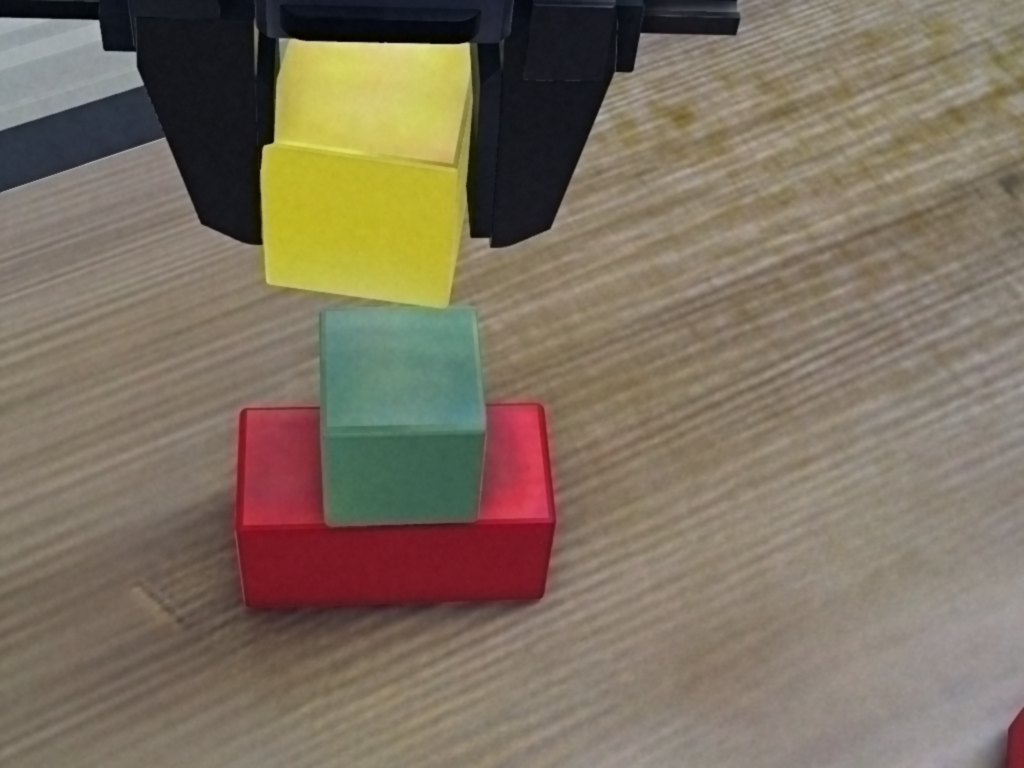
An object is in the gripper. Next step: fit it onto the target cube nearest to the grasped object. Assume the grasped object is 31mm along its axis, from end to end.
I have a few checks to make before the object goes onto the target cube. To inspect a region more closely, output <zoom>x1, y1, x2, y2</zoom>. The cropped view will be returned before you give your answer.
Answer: <zoom>140, 80, 670, 610</zoom>
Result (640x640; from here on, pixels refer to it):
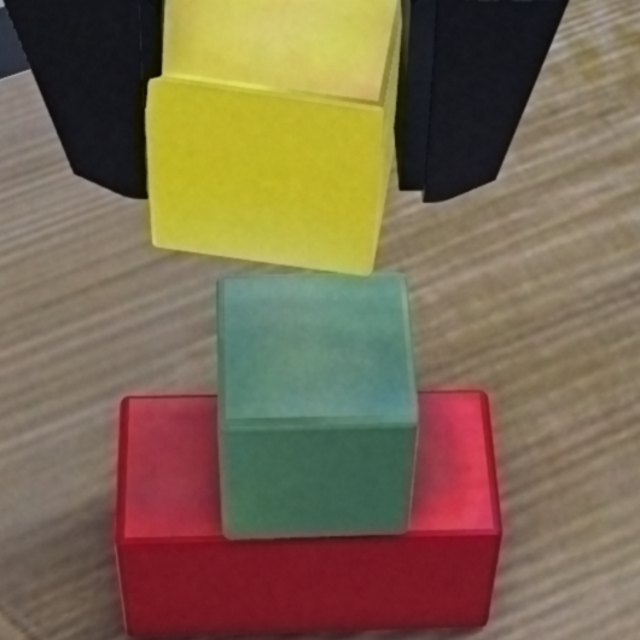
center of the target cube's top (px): [315, 344]
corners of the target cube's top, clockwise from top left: [215, 270], [407, 267], [421, 423], [217, 428]
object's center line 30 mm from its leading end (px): [283, 13]
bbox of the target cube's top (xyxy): [215, 267, 421, 428]
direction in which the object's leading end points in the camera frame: [-0.09, 0.61, 0.79]
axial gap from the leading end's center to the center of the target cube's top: 33 mm
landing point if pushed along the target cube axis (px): [279, 339]
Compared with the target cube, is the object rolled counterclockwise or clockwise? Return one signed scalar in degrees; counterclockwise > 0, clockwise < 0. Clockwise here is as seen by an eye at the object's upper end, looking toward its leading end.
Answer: -11
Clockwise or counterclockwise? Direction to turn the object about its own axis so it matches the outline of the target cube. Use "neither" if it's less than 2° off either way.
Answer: counterclockwise
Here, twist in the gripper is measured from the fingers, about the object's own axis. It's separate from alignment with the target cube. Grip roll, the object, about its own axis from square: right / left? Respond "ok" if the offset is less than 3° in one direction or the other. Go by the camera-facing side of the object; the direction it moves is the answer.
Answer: left
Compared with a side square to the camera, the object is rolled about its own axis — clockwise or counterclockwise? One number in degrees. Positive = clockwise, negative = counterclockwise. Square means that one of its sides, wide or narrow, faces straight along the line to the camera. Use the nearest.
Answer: 8
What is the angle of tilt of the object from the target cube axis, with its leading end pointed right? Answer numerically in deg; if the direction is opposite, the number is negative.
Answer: -1
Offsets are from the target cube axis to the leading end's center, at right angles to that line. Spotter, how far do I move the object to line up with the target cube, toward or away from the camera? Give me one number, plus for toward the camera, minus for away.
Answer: +1 mm
